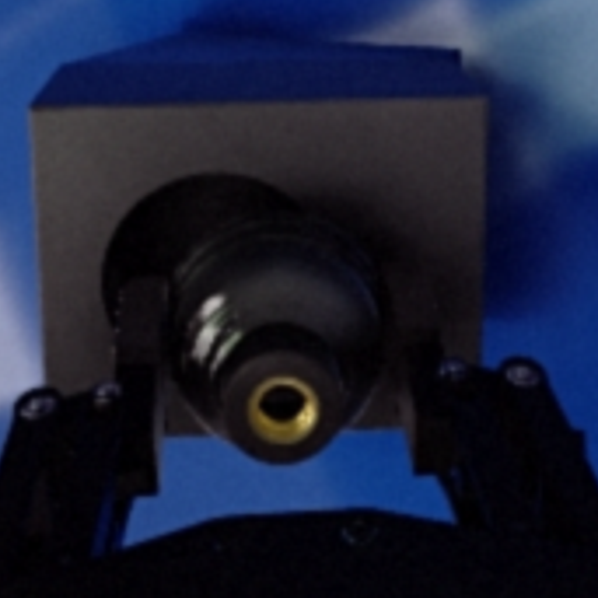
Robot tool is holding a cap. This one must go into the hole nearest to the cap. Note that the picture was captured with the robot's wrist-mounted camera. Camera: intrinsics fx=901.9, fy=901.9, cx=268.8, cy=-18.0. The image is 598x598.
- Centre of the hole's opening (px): [216, 282]
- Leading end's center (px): [274, 313]
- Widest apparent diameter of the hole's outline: 230 px
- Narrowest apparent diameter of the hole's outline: 213 px
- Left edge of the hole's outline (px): [101, 286]
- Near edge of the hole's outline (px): [213, 172]
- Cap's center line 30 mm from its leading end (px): [282, 406]
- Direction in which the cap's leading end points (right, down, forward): [-0.04, -0.12, 0.99]
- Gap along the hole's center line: 4.2 mm
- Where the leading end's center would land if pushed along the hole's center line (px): [273, 302]
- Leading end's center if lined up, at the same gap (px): [216, 293]
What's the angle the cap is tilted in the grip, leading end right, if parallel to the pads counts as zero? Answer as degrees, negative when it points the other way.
0
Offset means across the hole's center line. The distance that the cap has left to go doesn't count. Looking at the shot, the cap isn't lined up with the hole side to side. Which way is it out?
Right
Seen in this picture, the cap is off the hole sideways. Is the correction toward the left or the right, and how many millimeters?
Toward the left, 10.9 mm
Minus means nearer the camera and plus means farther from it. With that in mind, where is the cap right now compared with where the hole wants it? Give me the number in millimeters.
+4.5 mm
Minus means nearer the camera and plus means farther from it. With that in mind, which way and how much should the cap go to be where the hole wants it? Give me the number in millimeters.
-4.5 mm
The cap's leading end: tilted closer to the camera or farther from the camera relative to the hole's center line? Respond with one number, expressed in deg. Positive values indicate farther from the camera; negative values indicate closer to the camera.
2
